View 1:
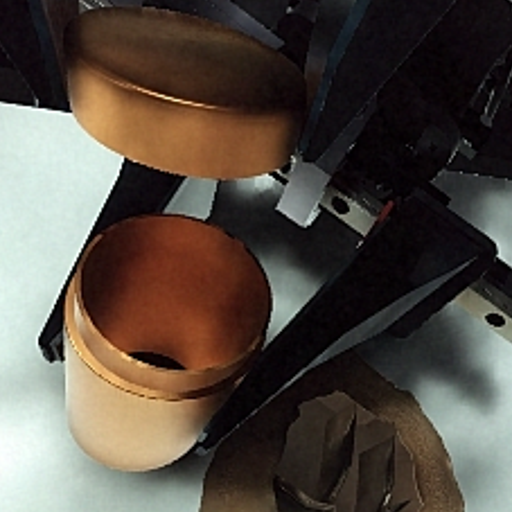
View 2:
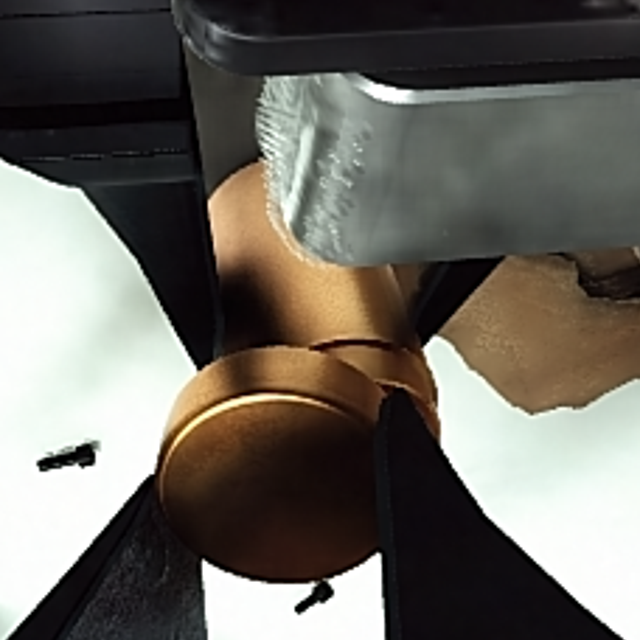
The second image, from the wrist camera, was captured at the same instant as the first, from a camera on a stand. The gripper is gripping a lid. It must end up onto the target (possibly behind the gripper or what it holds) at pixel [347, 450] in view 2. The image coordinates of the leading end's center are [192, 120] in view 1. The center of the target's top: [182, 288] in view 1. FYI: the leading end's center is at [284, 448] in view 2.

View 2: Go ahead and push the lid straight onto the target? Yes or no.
No. Swing the lid's back end 11° to the right and 11° further from the camera, pivoting on its leading end. Shift the lid 9.0 mm to the right and 20.2 mm further from the camera. Then push it straight on.
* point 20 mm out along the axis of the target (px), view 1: [209, 211]
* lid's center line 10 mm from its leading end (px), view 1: [197, 54]
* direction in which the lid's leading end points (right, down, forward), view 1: [-0.31, 0.67, 0.67]
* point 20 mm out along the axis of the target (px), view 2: [376, 547]
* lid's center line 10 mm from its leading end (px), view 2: [279, 494]
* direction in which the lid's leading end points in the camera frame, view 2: [0.08, -0.60, 0.80]
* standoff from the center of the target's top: 15.1 mm
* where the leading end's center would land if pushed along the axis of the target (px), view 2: [266, 375]
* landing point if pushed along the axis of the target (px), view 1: [177, 184]

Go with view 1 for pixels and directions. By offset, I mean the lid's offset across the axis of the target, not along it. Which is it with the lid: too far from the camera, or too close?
Too far from the camera, 21.4 mm.

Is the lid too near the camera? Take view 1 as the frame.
No
